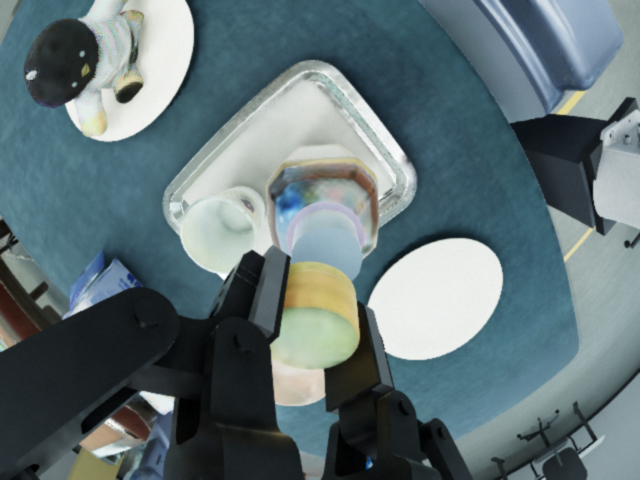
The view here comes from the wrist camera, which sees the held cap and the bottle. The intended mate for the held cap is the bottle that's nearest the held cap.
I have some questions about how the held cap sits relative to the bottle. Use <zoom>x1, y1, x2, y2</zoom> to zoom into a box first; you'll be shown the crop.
<zoom>240, 170, 450, 380</zoom>
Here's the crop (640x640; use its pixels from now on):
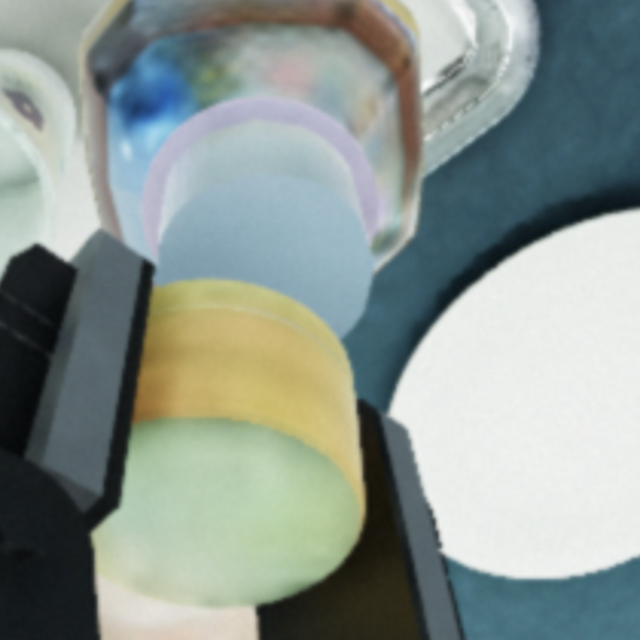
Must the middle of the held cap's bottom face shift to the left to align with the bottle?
No
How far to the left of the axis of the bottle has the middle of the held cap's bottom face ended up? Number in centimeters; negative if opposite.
0.62
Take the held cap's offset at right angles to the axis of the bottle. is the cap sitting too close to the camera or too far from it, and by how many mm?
too far from the camera, 9.5 mm
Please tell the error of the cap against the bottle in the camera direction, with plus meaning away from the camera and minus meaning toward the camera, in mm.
+9.5 mm
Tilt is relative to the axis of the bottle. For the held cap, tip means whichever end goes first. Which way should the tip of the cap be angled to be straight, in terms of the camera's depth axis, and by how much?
Away from the camera, 6°
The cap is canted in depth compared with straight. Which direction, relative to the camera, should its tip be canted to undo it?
Away from the camera
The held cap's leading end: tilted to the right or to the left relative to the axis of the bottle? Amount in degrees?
2° right
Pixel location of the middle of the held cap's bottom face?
(214, 390)
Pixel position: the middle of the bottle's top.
(265, 276)
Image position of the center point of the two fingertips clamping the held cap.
(207, 415)
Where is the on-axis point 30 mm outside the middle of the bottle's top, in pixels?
(275, 431)
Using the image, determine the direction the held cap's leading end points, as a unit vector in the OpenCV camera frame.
[0.02, -0.50, 0.86]
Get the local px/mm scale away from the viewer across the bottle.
7.3
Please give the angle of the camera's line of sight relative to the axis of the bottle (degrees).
28
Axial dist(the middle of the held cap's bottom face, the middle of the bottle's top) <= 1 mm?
No
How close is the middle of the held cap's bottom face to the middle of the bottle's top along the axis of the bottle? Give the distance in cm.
1.03 cm
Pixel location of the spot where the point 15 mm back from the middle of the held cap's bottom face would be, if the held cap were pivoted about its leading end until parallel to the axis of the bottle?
(211, 475)
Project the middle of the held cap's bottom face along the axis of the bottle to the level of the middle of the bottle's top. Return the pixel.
(216, 342)
